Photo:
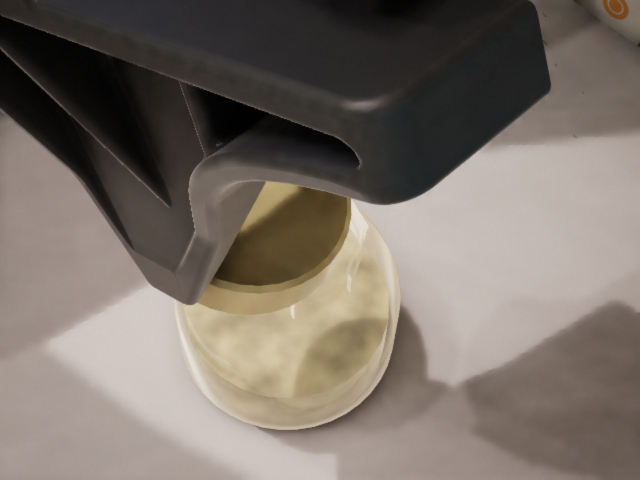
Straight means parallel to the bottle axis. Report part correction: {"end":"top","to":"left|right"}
{"end":"top","to":"left"}
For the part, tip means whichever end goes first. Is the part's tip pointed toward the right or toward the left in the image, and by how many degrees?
Toward the left, 10°
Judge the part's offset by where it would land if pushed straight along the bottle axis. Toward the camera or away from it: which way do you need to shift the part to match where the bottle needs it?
Away
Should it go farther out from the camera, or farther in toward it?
Farther out from the camera, 4.4 mm.
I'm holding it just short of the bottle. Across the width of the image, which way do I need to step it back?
To the right.
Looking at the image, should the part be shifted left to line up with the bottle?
No
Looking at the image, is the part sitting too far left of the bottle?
Yes
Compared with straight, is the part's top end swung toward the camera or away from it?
The top end is swung toward the camera.
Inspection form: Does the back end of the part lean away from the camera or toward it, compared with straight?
The back end leans 2° toward the camera.
